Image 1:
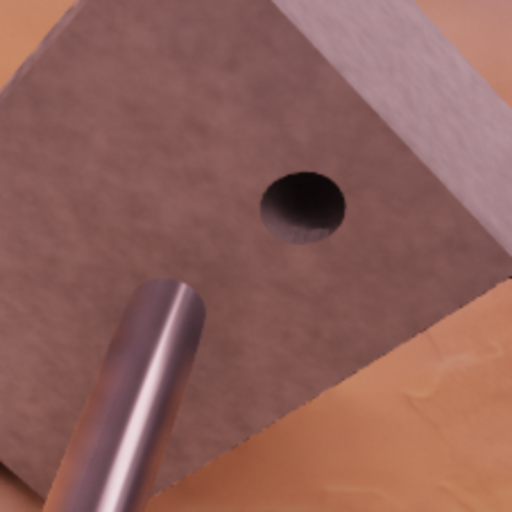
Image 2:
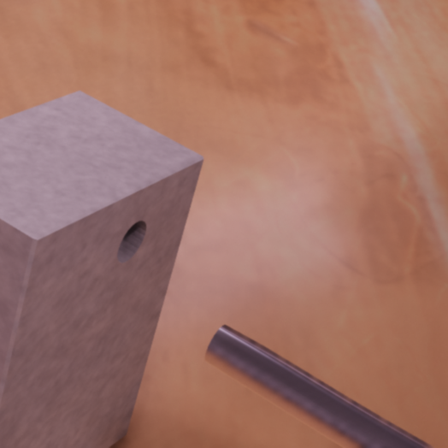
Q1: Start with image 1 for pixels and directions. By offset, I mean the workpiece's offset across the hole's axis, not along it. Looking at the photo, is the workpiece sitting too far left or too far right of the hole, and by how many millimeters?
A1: Too far left, 9.4 mm
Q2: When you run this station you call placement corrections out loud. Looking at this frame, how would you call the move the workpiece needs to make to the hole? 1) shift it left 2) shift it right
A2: 2
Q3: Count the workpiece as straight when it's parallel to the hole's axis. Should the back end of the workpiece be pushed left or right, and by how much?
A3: Left, 3.4°
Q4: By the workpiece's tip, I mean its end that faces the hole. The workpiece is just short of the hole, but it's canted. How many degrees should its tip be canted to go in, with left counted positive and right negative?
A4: -3.4°
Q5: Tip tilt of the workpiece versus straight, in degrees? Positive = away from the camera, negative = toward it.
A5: -4.1°
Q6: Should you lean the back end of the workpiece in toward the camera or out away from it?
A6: toward
